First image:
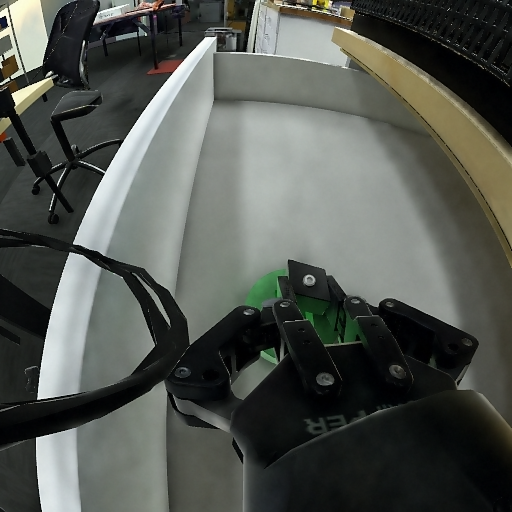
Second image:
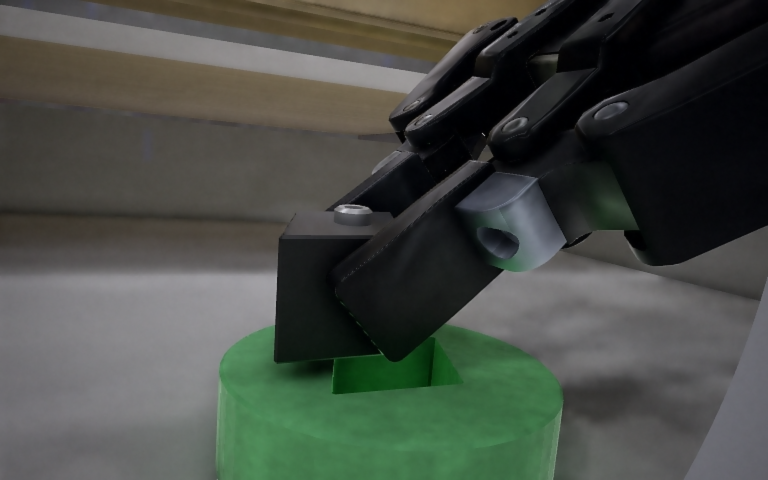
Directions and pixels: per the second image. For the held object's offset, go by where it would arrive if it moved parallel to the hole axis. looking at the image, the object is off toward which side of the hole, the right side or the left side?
the left side

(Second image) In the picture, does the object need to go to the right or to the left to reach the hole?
It needs to go to the right.

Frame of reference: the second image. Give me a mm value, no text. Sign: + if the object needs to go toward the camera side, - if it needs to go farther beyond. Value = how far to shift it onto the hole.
1

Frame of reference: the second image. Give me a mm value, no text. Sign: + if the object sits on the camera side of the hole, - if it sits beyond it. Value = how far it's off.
-1

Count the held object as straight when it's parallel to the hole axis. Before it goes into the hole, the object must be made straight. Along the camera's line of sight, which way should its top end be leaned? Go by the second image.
Away from the camera
